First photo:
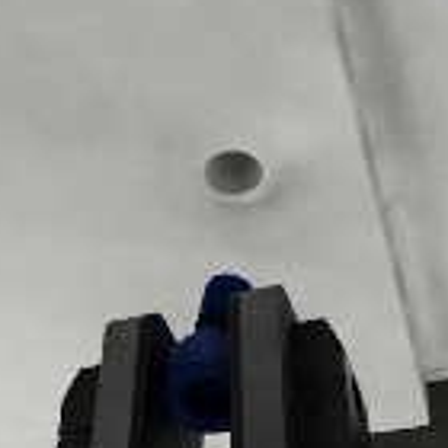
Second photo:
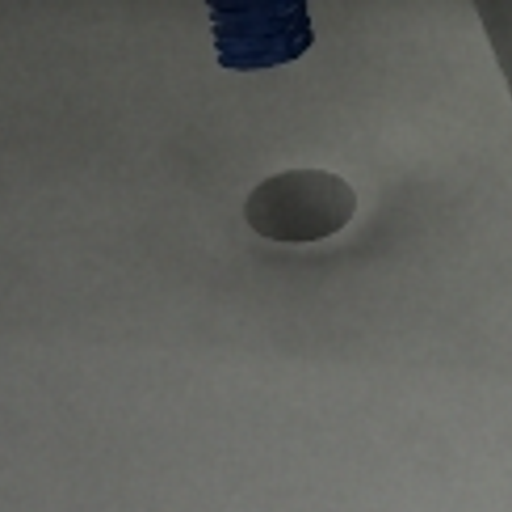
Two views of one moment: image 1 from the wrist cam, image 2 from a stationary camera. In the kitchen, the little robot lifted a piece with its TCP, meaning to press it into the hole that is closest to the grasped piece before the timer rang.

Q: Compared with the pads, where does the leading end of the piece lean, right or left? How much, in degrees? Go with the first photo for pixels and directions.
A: 1° right
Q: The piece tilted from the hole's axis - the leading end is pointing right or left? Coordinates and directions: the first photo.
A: Right
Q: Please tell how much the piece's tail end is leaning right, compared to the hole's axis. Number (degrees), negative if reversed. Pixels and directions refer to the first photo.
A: -6
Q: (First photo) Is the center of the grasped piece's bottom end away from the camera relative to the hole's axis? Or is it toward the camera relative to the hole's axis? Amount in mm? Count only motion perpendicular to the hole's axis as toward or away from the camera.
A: 5.4 mm away
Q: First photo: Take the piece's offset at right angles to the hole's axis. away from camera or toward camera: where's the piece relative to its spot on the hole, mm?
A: away from camera, 5.4 mm
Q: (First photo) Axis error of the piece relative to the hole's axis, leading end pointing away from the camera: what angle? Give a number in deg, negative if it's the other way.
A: +17
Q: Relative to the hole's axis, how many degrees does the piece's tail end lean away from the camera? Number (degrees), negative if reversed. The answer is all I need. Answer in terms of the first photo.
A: -17
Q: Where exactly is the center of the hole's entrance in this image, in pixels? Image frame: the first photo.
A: (233, 174)
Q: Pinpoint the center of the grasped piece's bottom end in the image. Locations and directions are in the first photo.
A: (230, 294)
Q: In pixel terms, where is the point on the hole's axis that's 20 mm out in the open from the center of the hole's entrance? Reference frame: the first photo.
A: (231, 268)
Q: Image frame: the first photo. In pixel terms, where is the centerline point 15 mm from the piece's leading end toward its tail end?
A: (217, 350)
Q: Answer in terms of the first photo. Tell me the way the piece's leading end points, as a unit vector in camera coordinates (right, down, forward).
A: [0.13, -0.55, 0.83]
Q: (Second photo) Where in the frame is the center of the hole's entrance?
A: (300, 203)
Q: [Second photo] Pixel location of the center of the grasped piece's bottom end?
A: (266, 51)
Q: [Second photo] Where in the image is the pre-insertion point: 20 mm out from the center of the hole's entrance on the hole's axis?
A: (272, 10)
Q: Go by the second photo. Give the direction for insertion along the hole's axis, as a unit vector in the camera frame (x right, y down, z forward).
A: [0.01, 0.67, 0.74]
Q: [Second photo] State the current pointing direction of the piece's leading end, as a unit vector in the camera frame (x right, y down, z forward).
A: [0.12, 0.85, 0.51]
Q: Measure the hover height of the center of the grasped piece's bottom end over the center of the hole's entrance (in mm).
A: 20.2
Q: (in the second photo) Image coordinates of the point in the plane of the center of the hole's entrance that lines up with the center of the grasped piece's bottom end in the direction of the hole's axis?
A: (295, 246)
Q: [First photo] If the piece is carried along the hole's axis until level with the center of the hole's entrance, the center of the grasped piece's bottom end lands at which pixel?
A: (232, 199)
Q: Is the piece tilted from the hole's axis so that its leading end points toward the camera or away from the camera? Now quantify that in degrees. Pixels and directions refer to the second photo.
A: 18° toward
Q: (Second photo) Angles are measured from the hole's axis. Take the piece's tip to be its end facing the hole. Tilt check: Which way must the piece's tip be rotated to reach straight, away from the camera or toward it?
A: The tip must be rotated 18° away from the camera.
